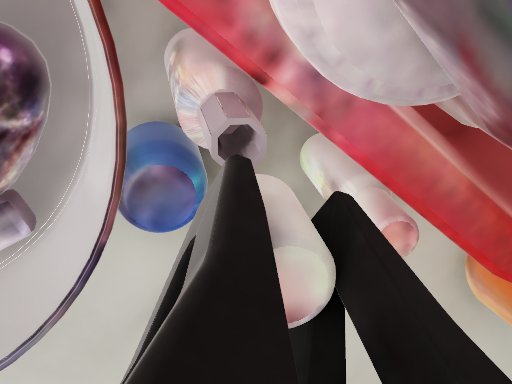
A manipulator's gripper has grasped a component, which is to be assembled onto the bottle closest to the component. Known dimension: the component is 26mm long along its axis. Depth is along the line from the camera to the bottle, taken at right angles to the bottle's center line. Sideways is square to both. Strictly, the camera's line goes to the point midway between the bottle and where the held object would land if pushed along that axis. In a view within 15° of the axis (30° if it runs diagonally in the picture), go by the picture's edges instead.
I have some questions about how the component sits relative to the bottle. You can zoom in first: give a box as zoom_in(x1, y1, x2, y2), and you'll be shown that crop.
zoom_in(40, 30, 340, 330)
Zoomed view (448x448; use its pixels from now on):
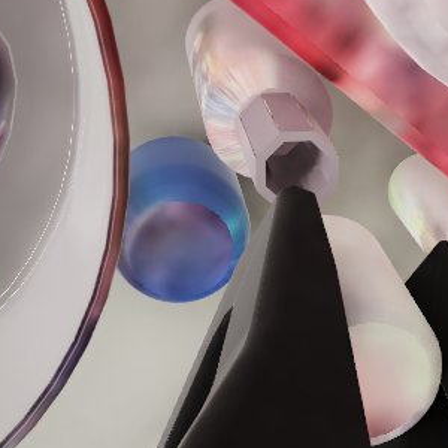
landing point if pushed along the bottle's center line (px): (294, 216)
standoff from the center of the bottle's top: 1.97 cm
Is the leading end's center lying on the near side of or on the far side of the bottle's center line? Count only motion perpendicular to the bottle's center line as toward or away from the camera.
far side
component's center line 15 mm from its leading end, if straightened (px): (343, 330)
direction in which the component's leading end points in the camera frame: [-0.18, -0.39, 0.90]
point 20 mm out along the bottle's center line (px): (323, 224)
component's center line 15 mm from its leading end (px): (342, 330)
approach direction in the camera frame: [-0.19, -0.39, 0.90]
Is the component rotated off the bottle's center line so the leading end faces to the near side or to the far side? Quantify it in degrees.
0°
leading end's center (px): (318, 273)
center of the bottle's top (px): (297, 172)
